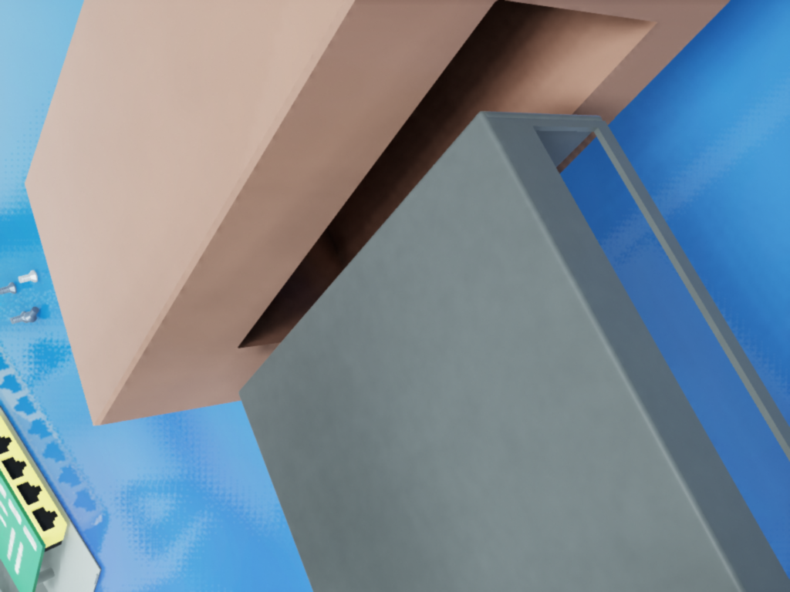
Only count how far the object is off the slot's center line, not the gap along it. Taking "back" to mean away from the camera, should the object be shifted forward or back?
forward

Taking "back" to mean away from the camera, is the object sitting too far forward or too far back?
too far back

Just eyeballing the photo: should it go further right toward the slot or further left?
It should go further right.

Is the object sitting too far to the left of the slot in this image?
Yes
